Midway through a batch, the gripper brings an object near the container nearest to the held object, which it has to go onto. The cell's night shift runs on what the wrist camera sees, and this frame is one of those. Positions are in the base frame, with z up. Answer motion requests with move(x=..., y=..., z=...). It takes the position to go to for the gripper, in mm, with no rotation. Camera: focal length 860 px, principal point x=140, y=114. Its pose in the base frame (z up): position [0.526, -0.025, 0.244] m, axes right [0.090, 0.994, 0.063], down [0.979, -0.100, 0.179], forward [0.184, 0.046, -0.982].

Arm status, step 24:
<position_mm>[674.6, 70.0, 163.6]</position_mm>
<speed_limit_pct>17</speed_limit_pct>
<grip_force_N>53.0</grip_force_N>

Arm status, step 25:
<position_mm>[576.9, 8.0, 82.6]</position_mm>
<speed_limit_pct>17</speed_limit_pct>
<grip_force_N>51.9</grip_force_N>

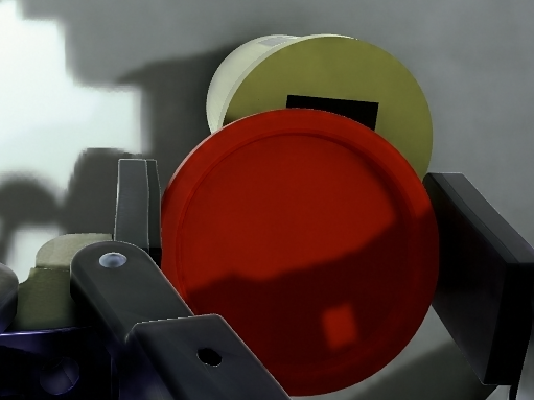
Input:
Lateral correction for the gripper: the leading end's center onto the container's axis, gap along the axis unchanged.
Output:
move(x=564.7, y=22.7, z=82.6)

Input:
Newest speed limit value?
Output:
17%
